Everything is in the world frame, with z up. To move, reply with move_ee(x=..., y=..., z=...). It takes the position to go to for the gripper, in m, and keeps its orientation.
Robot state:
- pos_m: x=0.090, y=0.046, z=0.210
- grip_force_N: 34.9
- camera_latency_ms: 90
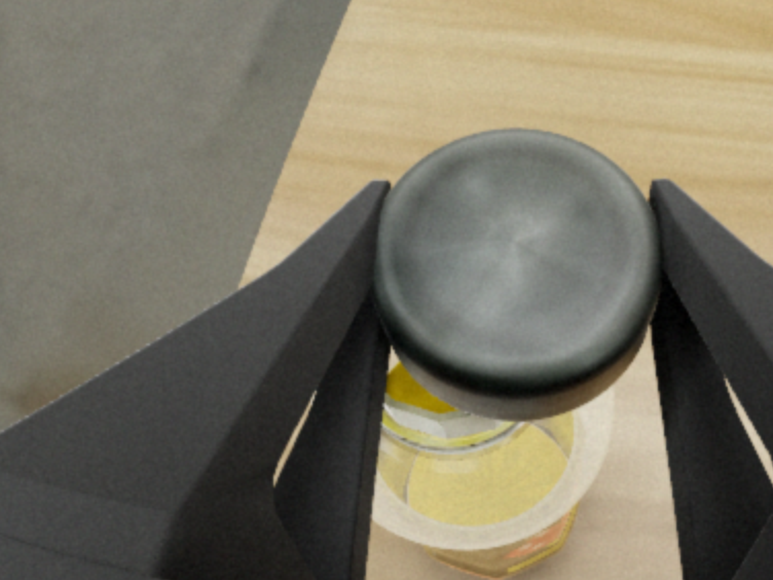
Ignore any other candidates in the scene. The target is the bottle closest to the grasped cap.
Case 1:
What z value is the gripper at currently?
0.210
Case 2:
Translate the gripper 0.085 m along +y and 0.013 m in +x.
move_ee(x=0.103, y=0.131, z=0.210)
